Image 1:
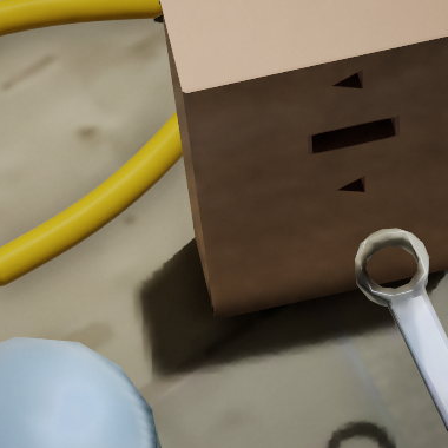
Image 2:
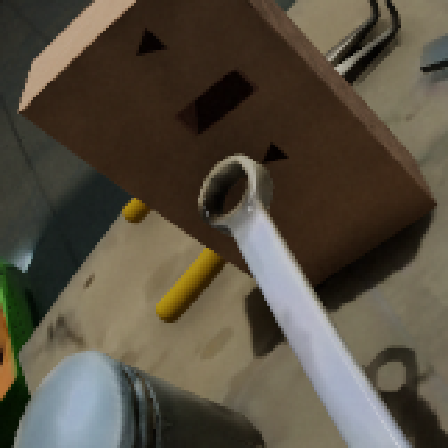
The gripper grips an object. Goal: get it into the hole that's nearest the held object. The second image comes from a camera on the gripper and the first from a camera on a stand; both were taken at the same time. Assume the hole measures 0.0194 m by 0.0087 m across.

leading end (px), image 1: (376, 235)
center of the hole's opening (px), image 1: (353, 135)
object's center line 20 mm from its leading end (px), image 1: (414, 313)
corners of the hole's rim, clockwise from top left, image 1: (311, 135), (395, 116), (395, 136), (312, 154)
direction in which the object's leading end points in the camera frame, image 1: [-0.37, -0.85, 0.37]
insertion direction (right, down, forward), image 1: [-0.18, -0.85, 0.49]
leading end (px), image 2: (222, 172)
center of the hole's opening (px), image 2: (216, 103)
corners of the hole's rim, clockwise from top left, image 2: (176, 115), (234, 69), (256, 90), (199, 135)
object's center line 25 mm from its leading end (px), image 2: (264, 248)
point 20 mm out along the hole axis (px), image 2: (223, 152)
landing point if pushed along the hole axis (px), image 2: (213, 105)
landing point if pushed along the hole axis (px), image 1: (349, 136)
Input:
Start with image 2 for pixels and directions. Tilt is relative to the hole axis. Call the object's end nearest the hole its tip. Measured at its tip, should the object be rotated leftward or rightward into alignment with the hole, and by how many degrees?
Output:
Rightward, 13°
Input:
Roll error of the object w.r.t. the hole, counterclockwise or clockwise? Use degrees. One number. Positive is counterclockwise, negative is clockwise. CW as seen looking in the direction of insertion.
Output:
3
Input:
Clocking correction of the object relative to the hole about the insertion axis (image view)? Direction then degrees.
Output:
CW 3 deg
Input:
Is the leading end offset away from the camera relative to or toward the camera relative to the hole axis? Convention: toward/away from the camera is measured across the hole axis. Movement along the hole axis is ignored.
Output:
away
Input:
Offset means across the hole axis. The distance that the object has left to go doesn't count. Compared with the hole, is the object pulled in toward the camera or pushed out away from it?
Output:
Pushed out
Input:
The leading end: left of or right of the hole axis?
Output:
left
